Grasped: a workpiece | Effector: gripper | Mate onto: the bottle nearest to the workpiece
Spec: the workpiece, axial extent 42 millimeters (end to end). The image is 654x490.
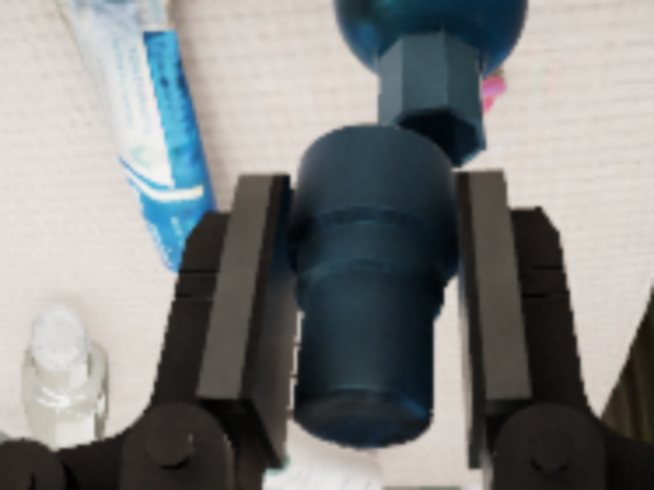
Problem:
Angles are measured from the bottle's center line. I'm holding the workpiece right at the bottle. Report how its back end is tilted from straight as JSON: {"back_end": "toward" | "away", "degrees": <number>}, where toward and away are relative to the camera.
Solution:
{"back_end": "toward", "degrees": 7}

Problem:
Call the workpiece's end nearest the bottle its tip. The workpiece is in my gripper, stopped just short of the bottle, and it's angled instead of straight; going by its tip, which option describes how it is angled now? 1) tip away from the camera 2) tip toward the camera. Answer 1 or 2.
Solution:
1

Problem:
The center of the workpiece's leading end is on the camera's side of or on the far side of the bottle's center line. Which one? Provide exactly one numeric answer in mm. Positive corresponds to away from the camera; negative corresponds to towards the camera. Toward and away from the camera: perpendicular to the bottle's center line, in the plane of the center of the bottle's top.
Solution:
-6.1

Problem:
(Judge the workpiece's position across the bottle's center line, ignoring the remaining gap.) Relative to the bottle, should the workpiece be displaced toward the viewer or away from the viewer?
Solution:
Away from the viewer
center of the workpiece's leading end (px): (377, 176)
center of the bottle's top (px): (433, 141)
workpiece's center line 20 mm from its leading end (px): (374, 283)
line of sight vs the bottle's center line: 52 degrees
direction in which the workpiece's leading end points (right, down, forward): [-0.02, -0.68, 0.74]
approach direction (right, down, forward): [-0.01, -0.76, 0.64]
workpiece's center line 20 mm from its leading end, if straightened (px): (374, 292)
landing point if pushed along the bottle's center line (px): (378, 118)
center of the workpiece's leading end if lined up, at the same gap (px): (434, 199)
